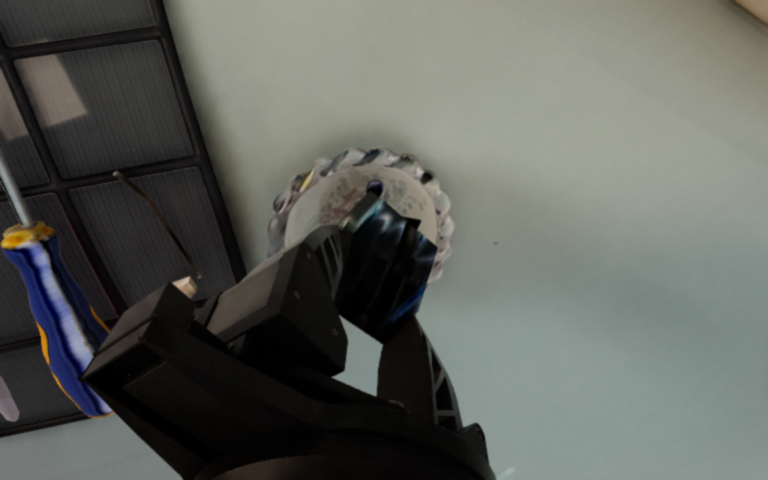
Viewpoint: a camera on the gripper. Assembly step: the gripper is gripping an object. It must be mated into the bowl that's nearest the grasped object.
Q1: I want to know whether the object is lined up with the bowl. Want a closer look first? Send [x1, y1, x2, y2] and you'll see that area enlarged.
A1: [230, 110, 490, 370]
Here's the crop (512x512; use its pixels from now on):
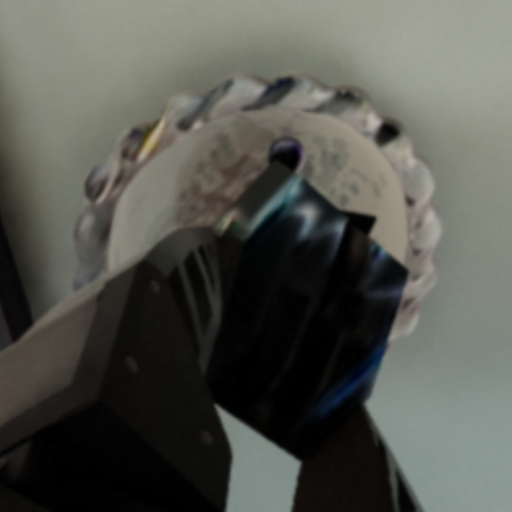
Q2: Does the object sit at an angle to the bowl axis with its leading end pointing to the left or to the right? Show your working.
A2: Leading end at (277, 299)
10 mm back along its center line: (293, 313)
If it were straight, that would be at (284, 322)
The difference has a component of 10.7 px to the right
At about 4.69 px/mm, that's 10.7 / 4.69 = 2.3 mm
Its rear end leans asin(2.3 / 10) = 13° that way, so its leading end points to the left
=> Left
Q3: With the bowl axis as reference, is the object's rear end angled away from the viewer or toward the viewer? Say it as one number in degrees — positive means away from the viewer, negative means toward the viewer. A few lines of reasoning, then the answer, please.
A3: Leading end at (277, 299)
10 mm back along its center line: (293, 313)
If it were straight, that would be at (284, 322)
The difference has a component of 4.8 px toward the viewer
At about 4.03 px/mm, that's 4.8 / 4.03 = 1.2 mm
Its rear end leans asin(1.2 / 10) = 7° that way, so its leading end points away from the viewer
=> -7
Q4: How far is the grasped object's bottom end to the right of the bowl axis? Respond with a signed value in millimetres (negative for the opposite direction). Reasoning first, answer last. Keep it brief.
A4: Leading end at (277, 299), bowl at (262, 258)
Gap along the axis ≈ 20.9 mm
Pushed straight in, it lands at (266, 258)
Its miss has a component of 4.0 px to the right
Scale that way ≈ 4.16 px/mm
Offset = 4.0 / 4.16 = 1.0 mm
=> 1.0
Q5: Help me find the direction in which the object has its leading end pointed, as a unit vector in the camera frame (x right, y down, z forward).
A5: [-0.34, -0.26, 0.90]
